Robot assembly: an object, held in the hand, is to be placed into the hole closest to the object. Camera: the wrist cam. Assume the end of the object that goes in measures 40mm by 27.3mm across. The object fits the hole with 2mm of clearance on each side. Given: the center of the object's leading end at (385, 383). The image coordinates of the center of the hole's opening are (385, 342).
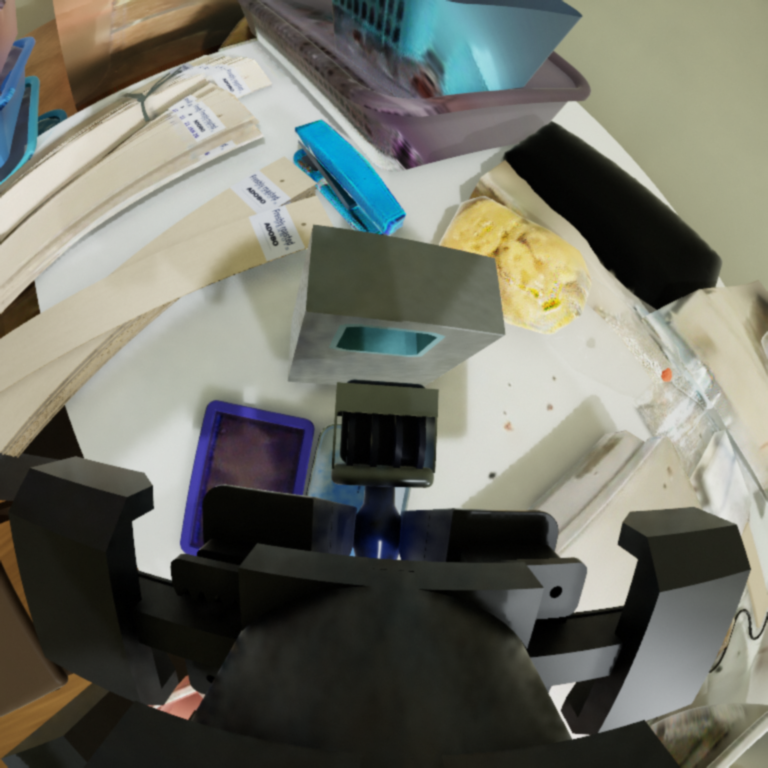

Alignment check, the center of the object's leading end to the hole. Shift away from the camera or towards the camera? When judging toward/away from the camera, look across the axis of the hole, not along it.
Away
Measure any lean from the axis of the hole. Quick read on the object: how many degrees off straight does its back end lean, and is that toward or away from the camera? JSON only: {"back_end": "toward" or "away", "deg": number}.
{"back_end": "away", "deg": 5}
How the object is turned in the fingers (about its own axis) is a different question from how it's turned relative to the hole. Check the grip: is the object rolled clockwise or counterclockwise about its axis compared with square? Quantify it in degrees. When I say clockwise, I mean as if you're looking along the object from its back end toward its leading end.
6° clockwise
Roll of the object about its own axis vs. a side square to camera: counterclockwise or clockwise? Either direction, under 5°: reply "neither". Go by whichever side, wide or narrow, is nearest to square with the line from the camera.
Clockwise
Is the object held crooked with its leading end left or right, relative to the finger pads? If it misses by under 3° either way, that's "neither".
neither
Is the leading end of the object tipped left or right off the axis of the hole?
Right
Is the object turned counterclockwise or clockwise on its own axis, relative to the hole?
Counterclockwise
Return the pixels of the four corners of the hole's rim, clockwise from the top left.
(347, 325), (439, 335), (415, 356), (334, 348)
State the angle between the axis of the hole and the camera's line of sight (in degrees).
69
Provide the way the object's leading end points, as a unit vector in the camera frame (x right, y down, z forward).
[0.05, -0.98, 0.17]
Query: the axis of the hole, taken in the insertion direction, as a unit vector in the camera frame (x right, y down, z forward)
[-0.01, -0.97, 0.26]
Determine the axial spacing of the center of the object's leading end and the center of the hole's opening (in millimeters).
26.5
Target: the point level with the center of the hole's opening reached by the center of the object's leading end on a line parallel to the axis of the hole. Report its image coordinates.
(384, 324)
